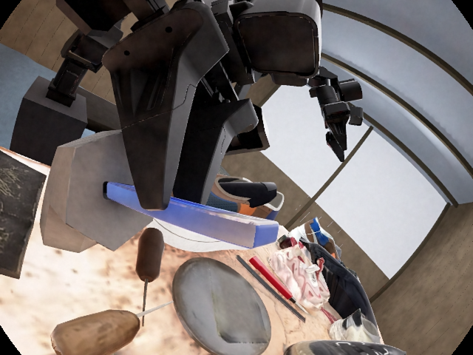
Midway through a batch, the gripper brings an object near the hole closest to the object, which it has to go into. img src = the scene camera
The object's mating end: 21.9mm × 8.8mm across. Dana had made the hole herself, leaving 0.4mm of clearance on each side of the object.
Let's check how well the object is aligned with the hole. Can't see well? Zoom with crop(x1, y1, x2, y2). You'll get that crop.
crop(70, 110, 260, 300)
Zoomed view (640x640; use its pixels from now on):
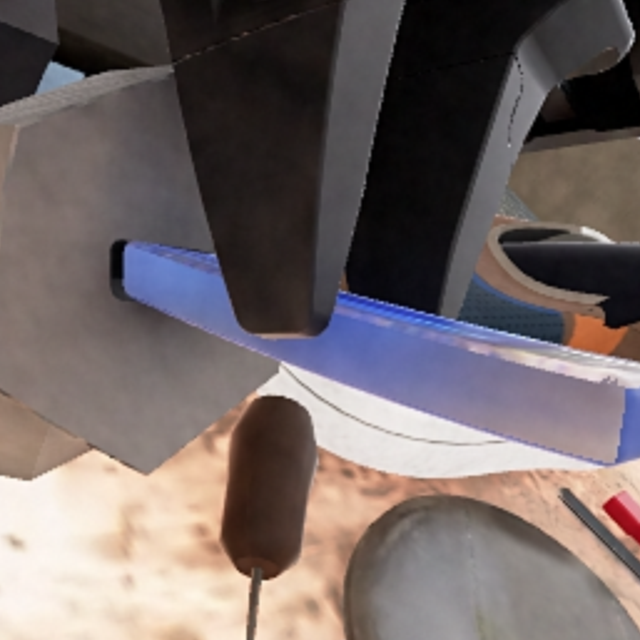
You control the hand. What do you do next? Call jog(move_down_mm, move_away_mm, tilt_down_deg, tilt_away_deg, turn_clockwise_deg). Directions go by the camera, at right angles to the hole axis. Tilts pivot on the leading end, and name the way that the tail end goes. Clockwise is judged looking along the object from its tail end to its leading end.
jog(0.5, -0.1, 0, -2, -2)
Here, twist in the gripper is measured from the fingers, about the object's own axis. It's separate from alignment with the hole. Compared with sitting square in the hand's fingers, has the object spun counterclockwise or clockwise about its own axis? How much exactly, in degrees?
Counterclockwise, 9°
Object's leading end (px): (170, 273)
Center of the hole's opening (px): (165, 274)
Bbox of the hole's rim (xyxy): [110, 239, 214, 305]
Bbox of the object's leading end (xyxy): [119, 239, 215, 303]
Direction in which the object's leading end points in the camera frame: [-0.92, -0.14, 0.37]
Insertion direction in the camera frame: [-0.91, -0.13, 0.39]
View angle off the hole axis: 34°
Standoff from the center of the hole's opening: 1.2 mm
